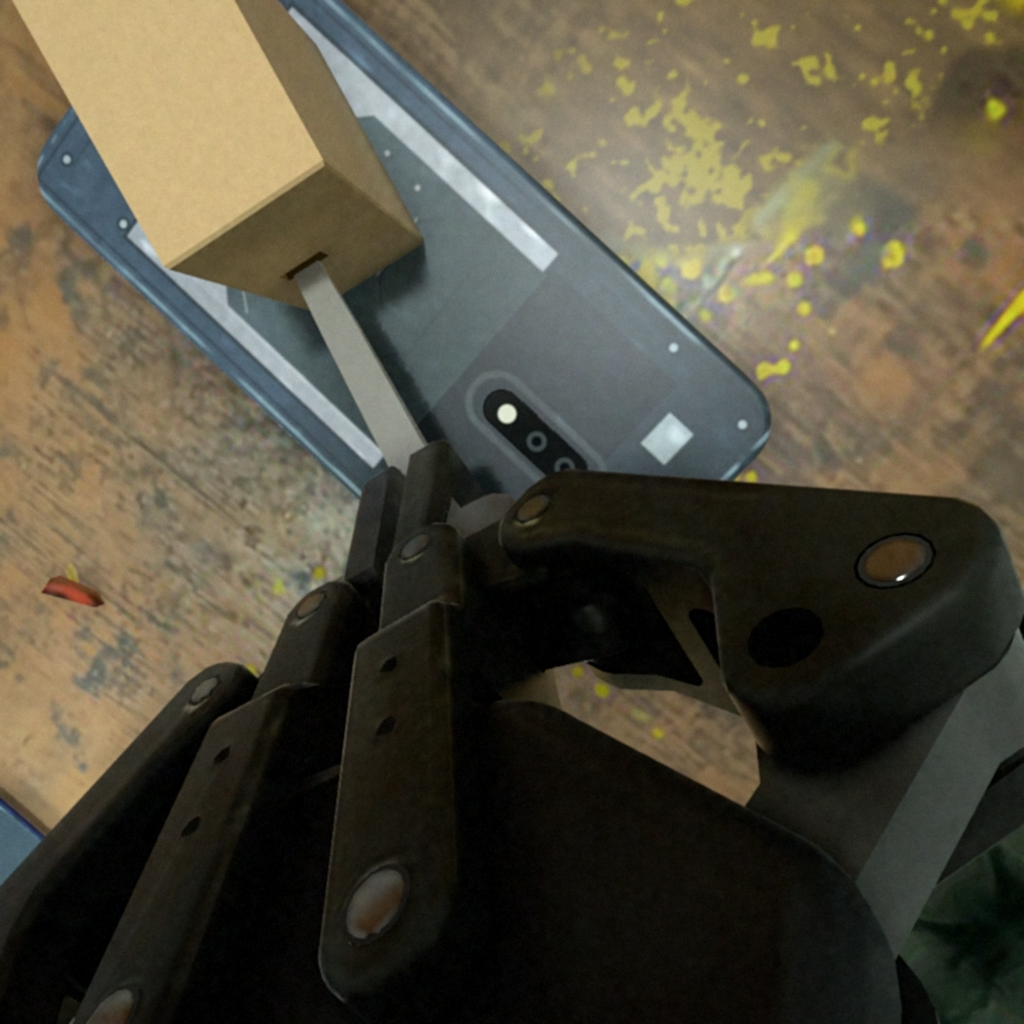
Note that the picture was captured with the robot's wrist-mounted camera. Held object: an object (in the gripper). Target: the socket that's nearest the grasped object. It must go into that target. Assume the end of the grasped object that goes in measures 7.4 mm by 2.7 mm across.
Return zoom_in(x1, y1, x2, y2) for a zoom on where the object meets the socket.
zoom_in(220, 210, 450, 440)
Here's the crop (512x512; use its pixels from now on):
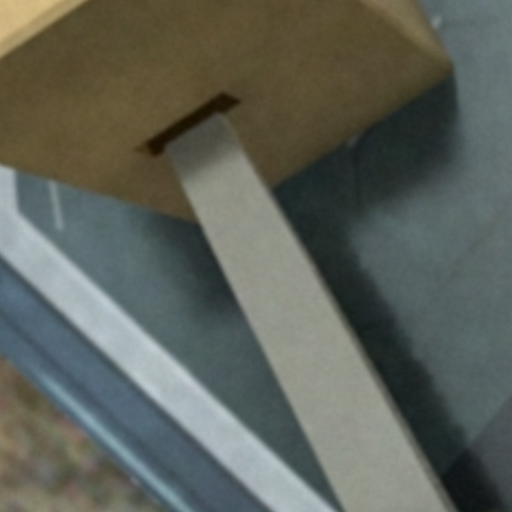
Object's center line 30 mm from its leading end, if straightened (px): [366, 438]
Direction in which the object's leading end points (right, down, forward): [-0.48, -0.88, 0.05]
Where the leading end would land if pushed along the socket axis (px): [191, 125]
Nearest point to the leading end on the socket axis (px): [191, 132]
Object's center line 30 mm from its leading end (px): [360, 435]
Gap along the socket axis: 0.6 mm
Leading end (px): [195, 132]
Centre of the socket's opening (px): [187, 125]

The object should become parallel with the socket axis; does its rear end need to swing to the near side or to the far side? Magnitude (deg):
Far side, 5.0°

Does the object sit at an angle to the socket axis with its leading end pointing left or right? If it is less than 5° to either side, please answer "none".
none
